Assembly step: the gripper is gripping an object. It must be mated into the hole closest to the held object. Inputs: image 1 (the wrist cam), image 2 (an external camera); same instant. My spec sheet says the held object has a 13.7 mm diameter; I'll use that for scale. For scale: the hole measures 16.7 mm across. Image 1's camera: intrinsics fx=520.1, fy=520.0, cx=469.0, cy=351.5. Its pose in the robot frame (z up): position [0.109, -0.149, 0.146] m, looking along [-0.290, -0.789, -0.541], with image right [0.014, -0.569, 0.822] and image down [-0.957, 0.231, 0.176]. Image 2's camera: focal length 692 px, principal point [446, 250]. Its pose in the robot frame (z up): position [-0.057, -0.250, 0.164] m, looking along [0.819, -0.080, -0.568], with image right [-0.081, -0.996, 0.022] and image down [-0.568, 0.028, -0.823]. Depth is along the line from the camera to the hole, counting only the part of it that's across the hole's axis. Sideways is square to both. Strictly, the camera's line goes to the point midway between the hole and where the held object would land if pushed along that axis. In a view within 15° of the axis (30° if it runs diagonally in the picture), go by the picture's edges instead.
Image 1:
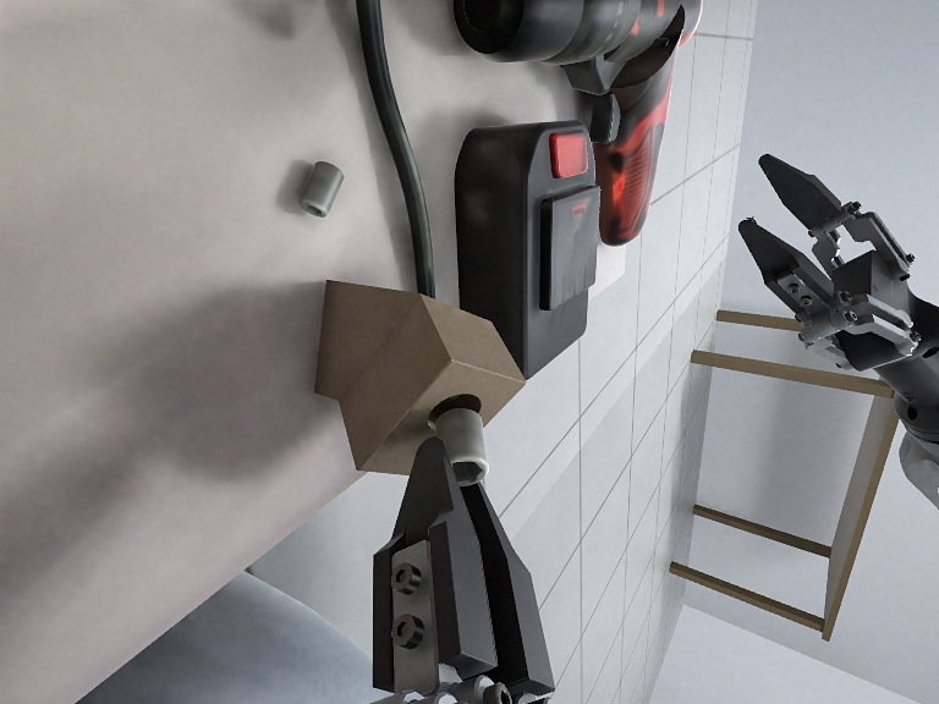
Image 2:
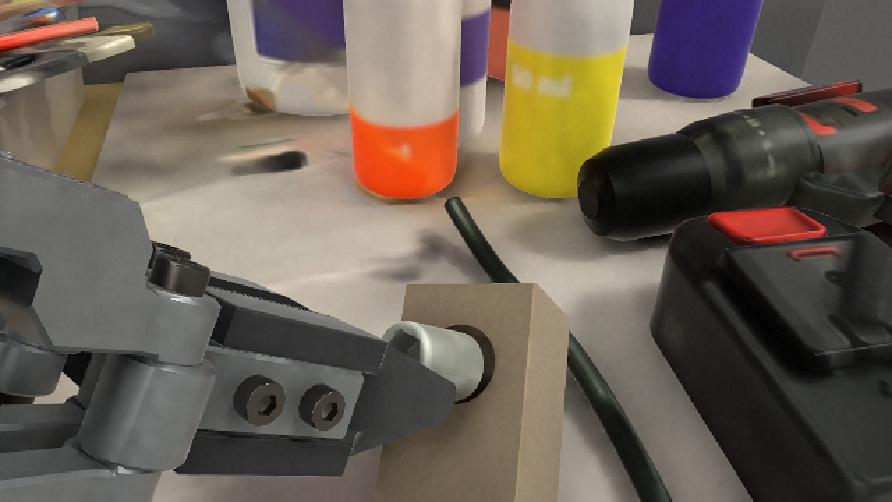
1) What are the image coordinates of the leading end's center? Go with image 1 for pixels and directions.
[458, 422]

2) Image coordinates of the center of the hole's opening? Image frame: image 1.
[454, 413]

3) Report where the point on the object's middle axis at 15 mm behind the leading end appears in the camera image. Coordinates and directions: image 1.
[463, 464]

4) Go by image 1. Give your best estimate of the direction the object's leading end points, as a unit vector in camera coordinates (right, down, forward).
[-0.09, -0.67, 0.73]

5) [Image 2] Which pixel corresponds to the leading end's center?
[458, 366]

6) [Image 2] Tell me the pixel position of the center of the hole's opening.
[457, 363]

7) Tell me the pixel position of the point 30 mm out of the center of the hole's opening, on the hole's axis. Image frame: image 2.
[389, 327]

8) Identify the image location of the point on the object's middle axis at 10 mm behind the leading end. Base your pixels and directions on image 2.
[426, 361]

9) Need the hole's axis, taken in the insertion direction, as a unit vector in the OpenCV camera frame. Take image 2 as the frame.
[0.40, 0.34, 0.85]

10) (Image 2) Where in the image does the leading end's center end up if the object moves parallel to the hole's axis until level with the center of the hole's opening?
[462, 368]

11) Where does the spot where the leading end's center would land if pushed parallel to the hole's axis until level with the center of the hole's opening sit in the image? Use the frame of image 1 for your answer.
[456, 416]

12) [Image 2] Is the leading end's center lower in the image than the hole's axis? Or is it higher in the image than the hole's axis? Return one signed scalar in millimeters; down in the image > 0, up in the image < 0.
0

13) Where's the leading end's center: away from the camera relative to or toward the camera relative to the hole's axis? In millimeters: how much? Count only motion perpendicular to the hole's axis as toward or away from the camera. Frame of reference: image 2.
Toward, 2 mm

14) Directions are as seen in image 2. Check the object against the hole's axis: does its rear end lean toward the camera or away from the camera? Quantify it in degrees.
Away, 11°

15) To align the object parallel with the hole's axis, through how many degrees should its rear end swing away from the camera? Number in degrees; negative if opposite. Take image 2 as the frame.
-11

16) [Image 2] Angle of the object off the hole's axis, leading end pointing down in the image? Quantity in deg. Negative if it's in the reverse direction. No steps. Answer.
-11

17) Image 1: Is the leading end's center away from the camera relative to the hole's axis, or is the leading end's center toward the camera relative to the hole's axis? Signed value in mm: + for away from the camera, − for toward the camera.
+2

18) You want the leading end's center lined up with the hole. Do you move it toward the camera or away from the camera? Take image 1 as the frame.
Toward
